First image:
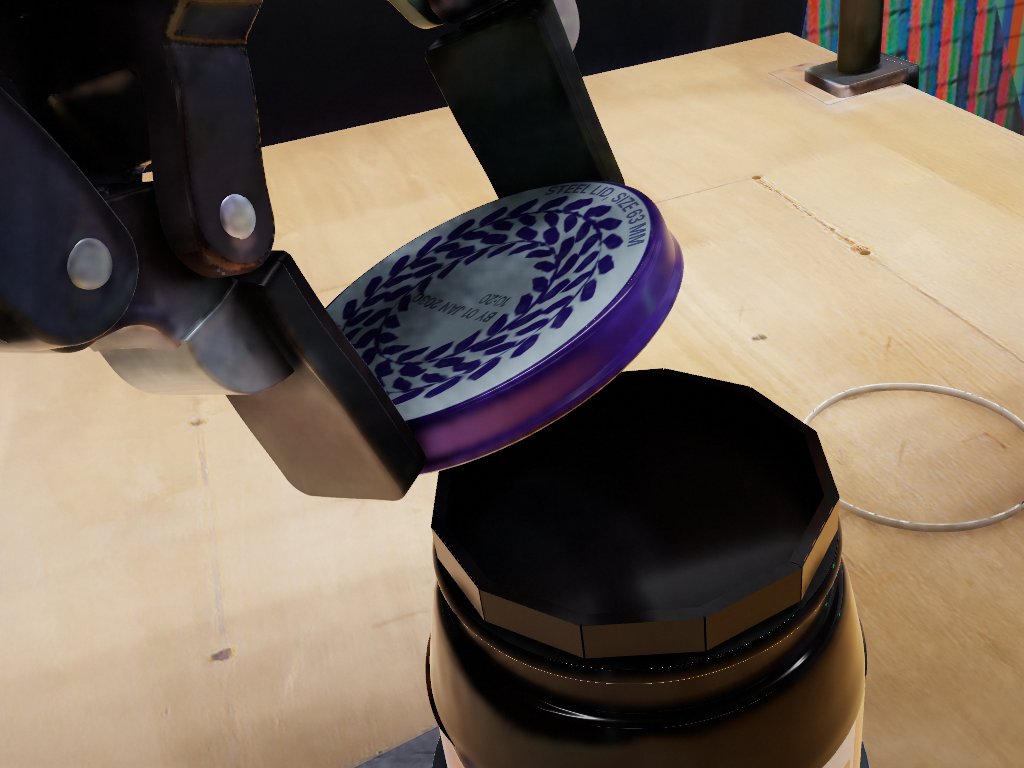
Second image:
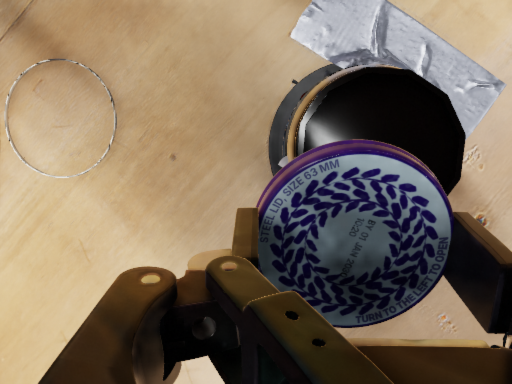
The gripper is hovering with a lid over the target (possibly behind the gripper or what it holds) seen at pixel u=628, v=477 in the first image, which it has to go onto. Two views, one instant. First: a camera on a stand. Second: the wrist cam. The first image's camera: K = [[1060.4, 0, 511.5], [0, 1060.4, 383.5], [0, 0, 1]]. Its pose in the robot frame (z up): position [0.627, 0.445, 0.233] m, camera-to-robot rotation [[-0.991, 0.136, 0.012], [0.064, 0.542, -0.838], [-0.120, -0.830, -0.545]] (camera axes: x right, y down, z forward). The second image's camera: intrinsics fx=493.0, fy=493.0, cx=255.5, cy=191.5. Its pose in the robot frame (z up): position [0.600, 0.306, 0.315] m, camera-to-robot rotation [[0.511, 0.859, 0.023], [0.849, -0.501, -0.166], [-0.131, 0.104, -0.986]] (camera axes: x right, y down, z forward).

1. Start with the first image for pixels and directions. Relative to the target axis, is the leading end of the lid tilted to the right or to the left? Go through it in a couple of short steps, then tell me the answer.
Leading end at (484, 334)
10 mm back along its center line: (456, 284)
If it were straight, that would be at (476, 279)
The difference has a component of 19.8 px to the left
At about 6.44 px/mm, that's 19.8 / 6.44 = 3.1 mm
Its tail end leans asin(3.1 / 10) = 18° that way, so its leading end points to the right
Final answer: Right

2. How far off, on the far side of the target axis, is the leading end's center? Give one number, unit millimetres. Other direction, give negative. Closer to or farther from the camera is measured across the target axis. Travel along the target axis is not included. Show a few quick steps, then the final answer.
Leading end at (484, 334), target at (628, 477)
Gap along the axis ≈ 13.7 mm
Pushed straight on, it lands at (495, 405)
Its miss has a component of 86.9 px further from the camera
Scale that way ≈ 3.77 px/mm
Offset = 86.9 / 3.77 = 23.1 mm
Final answer: +23.1

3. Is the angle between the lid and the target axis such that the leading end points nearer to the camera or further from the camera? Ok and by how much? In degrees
1° nearer

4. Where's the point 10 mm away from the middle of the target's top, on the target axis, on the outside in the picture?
(624, 422)

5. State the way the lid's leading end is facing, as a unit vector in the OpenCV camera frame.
[0.42, 0.77, 0.49]

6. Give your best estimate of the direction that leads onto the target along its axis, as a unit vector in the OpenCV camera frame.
[0.12, 0.83, 0.55]

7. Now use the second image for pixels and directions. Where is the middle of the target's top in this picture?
(379, 150)

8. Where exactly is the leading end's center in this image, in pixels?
(349, 234)

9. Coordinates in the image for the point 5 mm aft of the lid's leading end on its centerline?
(352, 241)

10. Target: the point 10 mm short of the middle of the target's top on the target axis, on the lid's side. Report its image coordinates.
(382, 151)

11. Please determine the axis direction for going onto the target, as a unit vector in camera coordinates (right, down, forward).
[0.13, -0.10, 0.99]

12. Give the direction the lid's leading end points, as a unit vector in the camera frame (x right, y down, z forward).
[0.00, -0.38, 0.93]

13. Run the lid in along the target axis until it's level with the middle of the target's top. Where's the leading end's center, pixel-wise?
(347, 227)

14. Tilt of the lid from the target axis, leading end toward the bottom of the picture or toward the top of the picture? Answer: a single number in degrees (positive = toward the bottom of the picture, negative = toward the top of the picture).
-16

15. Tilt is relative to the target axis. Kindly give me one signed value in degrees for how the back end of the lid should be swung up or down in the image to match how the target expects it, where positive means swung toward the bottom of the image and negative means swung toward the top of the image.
-16°
